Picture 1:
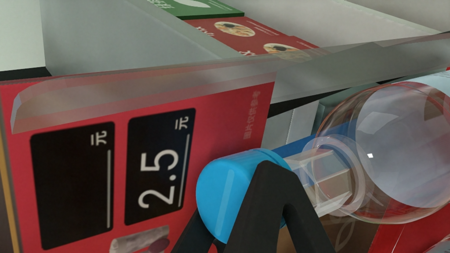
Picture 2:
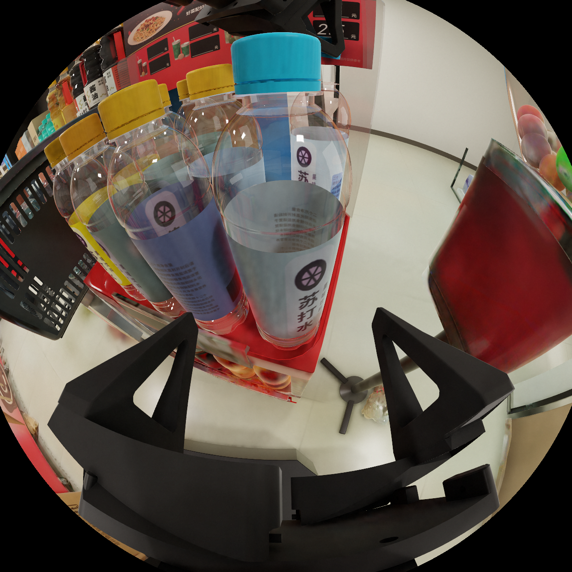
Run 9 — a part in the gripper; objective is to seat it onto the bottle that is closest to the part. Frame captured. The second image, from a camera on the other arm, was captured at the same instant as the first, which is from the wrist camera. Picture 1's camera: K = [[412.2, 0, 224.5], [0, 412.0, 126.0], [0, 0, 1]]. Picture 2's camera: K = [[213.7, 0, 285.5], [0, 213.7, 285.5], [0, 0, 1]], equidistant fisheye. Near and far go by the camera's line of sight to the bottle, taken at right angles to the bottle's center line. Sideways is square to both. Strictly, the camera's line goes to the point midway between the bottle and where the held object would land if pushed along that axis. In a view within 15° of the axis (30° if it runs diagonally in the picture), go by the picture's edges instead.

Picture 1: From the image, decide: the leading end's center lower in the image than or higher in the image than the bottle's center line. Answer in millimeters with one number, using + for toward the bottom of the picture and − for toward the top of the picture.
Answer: -4.2

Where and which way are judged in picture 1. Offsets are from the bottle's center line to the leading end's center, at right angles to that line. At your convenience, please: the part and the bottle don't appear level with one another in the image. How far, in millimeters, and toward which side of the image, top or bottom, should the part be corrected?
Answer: Toward the bottom, 4.2 mm

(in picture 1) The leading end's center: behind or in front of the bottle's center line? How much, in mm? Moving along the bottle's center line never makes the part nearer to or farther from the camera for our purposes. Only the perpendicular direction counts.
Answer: Behind, 3.4 mm

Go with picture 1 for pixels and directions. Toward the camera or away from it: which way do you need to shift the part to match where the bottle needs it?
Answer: Toward

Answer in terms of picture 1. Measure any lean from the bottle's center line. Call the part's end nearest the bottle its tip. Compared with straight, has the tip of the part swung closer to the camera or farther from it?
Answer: farther

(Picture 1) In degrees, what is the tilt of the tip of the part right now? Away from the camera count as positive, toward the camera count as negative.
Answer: +13°
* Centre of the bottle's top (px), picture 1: (295, 189)
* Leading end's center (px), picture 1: (263, 189)
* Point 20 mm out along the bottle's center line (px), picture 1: (252, 206)
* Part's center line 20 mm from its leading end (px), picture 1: (225, 203)
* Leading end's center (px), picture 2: (323, 55)
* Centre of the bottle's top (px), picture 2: (322, 65)
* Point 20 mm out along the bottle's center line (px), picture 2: (322, 46)
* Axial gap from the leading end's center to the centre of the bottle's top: 10.6 mm
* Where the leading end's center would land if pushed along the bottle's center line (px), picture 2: (323, 65)
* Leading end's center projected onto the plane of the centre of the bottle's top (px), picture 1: (285, 181)
